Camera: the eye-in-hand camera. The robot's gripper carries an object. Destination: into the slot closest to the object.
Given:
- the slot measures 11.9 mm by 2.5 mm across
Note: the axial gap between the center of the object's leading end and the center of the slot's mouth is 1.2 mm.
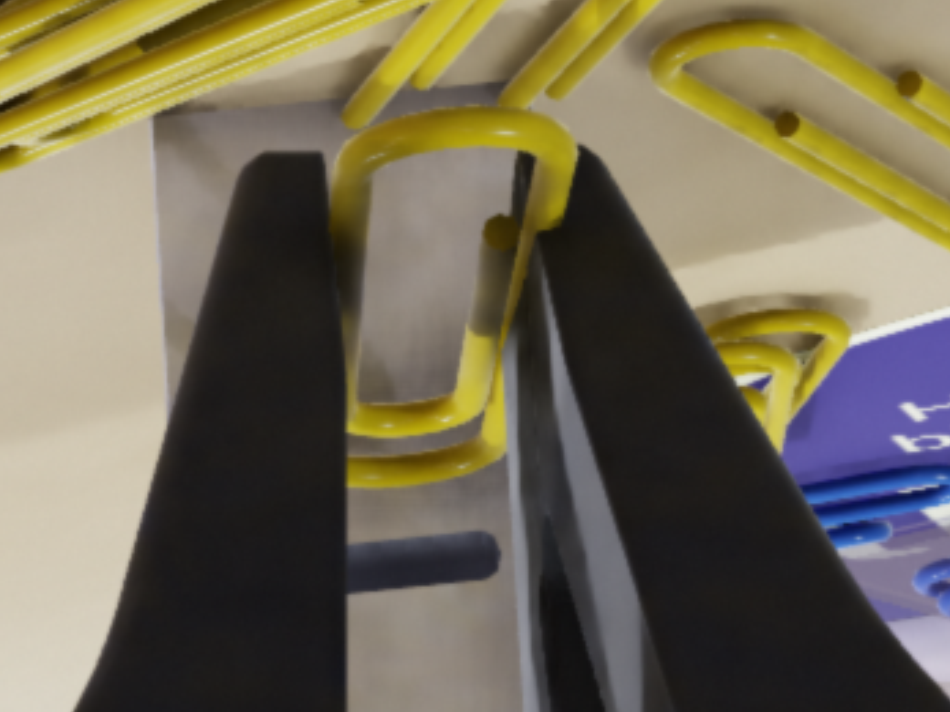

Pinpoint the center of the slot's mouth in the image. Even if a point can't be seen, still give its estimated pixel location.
(382,565)
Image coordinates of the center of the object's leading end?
(396,474)
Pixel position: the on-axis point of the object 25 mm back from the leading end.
(414,326)
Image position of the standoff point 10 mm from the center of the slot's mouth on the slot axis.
(371,516)
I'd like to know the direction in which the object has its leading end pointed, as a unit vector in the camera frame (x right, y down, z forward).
[-0.03, 0.48, 0.88]
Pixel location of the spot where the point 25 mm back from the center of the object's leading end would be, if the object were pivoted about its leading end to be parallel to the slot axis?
(366,327)
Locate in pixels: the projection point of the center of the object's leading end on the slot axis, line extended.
(381,559)
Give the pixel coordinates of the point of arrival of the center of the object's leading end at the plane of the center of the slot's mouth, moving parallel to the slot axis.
(397,480)
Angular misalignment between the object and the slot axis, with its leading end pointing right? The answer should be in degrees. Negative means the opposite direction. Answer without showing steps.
-5
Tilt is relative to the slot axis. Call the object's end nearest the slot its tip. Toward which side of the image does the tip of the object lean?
Left
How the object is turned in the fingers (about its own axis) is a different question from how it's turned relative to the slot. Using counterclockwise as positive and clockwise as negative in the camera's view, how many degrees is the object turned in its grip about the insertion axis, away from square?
+2°
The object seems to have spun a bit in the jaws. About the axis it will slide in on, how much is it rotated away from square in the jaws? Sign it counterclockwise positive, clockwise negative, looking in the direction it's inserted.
2°
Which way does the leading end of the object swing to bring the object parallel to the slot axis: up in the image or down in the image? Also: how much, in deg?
0°
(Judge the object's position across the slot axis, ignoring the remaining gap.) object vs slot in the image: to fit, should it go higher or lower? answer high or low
low
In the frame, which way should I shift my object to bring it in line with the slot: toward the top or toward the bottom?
bottom
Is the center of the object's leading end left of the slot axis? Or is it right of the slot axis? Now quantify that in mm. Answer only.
0.7 mm right
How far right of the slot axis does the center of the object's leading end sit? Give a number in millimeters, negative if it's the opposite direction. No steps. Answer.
0.7
